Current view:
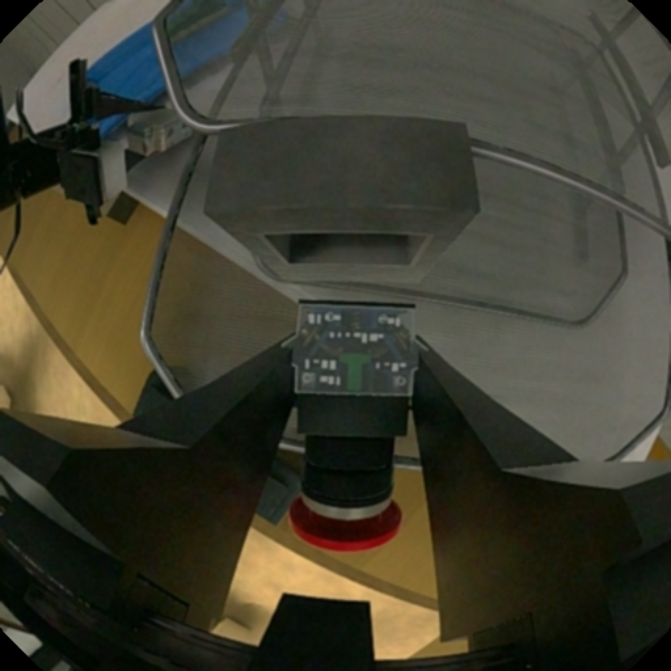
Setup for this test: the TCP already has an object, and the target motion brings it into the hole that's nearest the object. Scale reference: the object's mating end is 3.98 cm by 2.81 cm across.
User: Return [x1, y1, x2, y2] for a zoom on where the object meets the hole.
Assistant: [230, 210, 640, 620]
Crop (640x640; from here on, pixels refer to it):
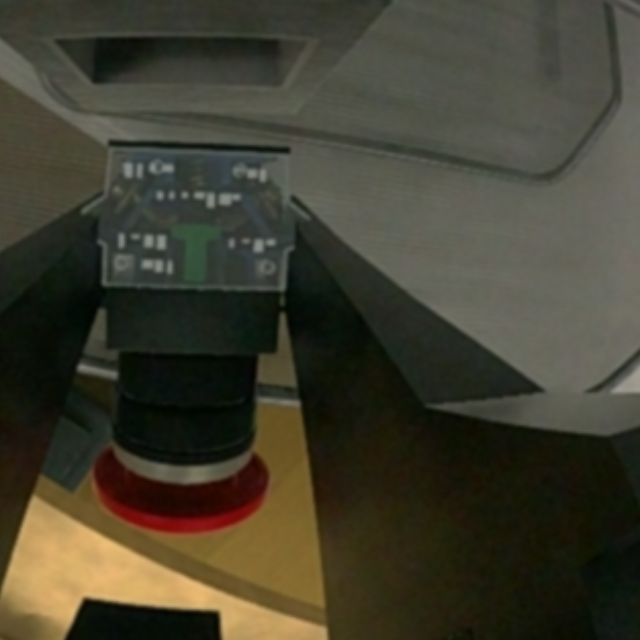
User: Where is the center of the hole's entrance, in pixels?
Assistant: x=182, y=64
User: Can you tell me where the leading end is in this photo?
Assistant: x=195, y=152
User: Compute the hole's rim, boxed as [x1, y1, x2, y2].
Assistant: [51, 39, 308, 87]
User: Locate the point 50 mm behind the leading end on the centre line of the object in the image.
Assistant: x=185, y=396
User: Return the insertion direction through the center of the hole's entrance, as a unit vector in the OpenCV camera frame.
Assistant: [0.03, -1.00, 0.03]
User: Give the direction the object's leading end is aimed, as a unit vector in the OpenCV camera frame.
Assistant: [0.04, -1.00, 0.03]
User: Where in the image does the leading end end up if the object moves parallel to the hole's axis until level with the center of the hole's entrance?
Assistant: x=196, y=69
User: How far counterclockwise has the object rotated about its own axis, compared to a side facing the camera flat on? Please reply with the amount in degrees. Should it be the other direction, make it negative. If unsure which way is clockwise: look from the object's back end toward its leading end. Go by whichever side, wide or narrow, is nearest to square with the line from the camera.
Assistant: -4
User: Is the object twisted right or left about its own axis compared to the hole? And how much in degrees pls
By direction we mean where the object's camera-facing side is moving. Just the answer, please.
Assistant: Right, 5°
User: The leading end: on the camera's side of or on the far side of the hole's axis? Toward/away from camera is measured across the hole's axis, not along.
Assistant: Far side
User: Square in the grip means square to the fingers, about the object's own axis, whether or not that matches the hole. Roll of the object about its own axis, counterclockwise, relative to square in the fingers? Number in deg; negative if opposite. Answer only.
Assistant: -4
